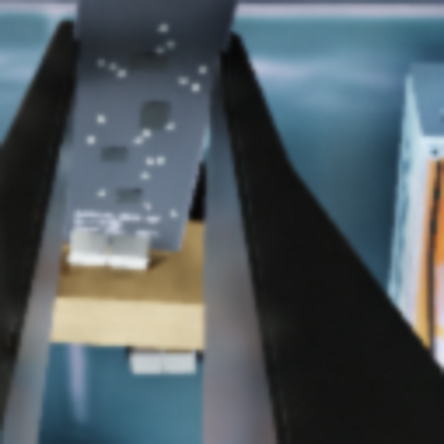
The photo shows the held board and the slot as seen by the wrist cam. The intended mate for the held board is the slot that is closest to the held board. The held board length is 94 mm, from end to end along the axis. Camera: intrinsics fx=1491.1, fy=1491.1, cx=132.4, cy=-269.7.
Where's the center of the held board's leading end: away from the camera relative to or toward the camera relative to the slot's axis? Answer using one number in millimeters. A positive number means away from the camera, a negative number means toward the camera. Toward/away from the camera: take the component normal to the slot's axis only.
-3
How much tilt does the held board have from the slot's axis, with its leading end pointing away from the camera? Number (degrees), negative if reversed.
1
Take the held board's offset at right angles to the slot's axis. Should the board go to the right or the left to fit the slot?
It should go to the left.
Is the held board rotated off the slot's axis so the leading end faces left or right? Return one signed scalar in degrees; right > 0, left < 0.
-4
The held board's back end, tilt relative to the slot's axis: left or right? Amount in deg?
right, 4°
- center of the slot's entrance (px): [112, 262]
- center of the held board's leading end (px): [120, 255]
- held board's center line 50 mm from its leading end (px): [138, 137]
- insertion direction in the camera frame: [0.02, 0.63, 0.78]
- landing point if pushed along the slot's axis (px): [122, 281]
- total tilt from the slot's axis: 5°
